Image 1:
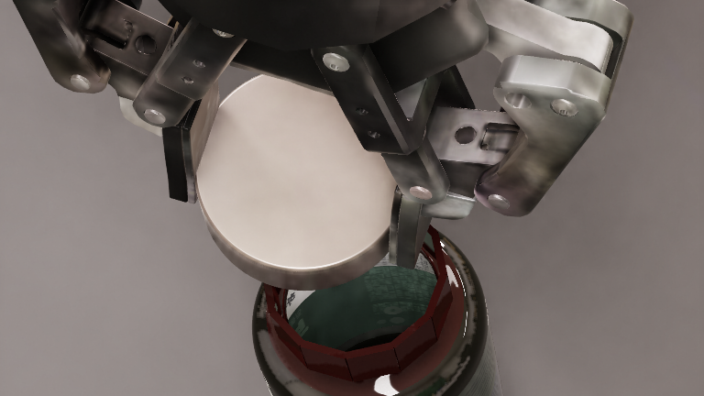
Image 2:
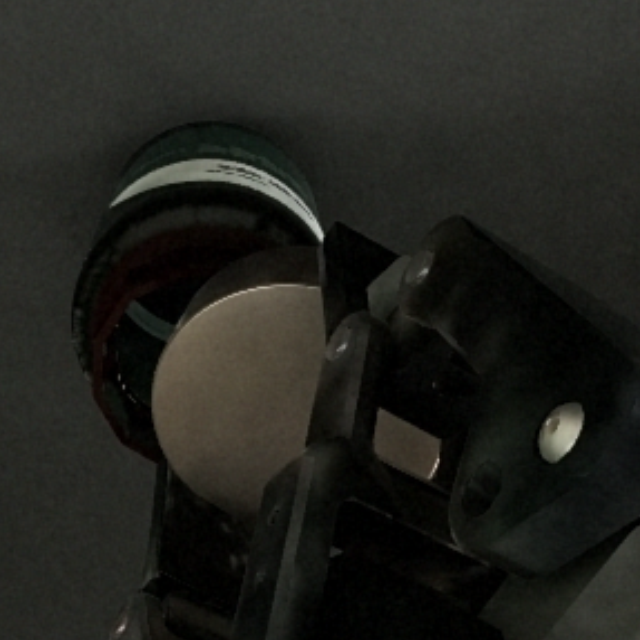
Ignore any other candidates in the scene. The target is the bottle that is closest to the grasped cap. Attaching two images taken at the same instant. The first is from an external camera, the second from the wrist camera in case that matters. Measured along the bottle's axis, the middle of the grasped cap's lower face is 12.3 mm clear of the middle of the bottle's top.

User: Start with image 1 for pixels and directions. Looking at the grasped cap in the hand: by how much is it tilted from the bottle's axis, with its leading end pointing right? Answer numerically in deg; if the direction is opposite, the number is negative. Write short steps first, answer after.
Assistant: Leading end at (306, 189)
10 mm back along its center line: (304, 176)
If it were straight, that would be at (300, 170)
The difference has a component of 2.5 px right
At about 3.95 px/mm, that's 2.5 / 3.95 = 0.6 mm
Its rear end leans asin(0.6 / 10) = 3° that way, so its leading end points left
Answer: -3
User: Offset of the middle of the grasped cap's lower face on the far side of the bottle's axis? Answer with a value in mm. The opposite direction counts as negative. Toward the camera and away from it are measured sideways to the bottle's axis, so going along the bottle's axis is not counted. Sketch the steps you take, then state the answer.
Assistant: Image 1: leading end at (306, 189), bottle at (354, 272)
Image 2: leading end at (308, 373), bottle at (205, 376)
Let g be the gap along the axis, d the offset away from image 1's camera, and s the offset to the right in image 1
s ≈ -5.3 mm
In image 1 it looks 24.0 mm out along the axis: 0.46 g + 0.89 d + 0.01 s = 24.0
In image 2 it looks 20.2 mm across the axis (right is positive): 1.0 d + 0.09 s = 20.2
Solving: g = 12.3 mm, d = 20.7 mm
Answer: 20.7
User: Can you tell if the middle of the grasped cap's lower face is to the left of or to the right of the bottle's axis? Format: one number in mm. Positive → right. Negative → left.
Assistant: -5.3
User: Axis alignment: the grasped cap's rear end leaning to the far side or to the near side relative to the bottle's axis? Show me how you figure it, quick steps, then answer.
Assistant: Leading end at (306, 189)
10 mm back along its center line: (304, 176)
If it were straight, that would be at (300, 170)
The difference has a component of 6.5 px to the near side
At about 3.4 px/mm, that's 6.5 / 3.4 = 1.9 mm
Its rear end leans asin(1.9 / 10) = 11° that way, so its leading end points to the far side
Answer: Near side
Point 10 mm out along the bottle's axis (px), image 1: (348, 255)
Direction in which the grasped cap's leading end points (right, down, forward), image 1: [0.02, 0.32, 0.95]
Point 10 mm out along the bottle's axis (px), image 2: (204, 396)
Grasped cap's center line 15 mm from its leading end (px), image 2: (298, 411)
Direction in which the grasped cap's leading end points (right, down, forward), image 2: [0.14, -0.46, 0.88]
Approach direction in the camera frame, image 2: [-0.05, -0.41, 0.91]
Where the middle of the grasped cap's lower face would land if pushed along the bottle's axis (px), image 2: (303, 349)
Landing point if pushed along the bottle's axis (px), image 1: (313, 212)
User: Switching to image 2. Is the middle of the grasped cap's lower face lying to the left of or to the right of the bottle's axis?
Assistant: Right
